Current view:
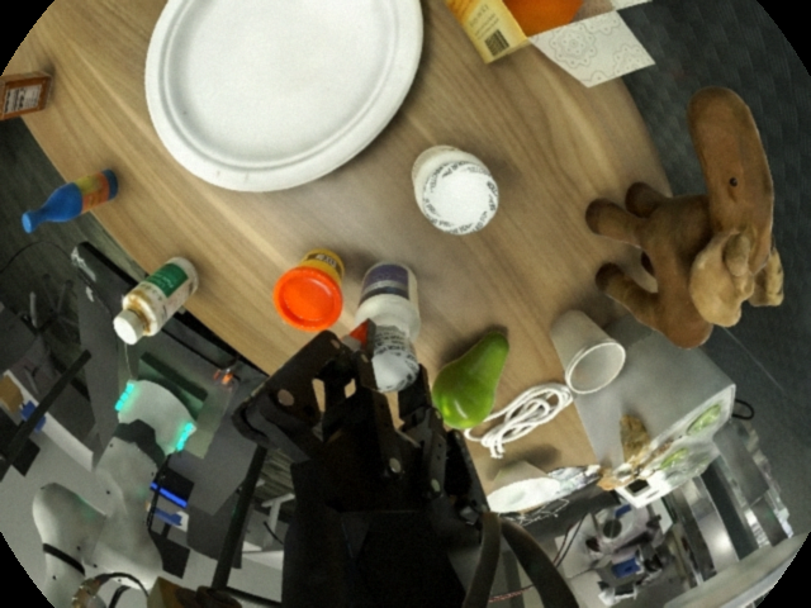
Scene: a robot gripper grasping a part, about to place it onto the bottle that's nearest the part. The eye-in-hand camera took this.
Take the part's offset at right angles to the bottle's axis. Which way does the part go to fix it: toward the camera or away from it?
Toward the camera, 5.0 mm.

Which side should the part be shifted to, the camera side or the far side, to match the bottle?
The camera side, 5.0 mm.

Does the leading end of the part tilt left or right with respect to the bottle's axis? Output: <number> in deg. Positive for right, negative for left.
-0.1

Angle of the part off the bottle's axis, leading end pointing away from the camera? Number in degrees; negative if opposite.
0.8

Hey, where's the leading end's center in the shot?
[386, 353]

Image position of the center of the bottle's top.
[386, 344]

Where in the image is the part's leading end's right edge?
[415, 354]

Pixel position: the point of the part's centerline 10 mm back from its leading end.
[385, 363]

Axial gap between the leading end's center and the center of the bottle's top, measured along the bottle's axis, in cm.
0.25 cm

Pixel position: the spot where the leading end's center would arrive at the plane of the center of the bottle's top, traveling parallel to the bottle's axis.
[386, 350]

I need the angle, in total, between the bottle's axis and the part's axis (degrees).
0.8
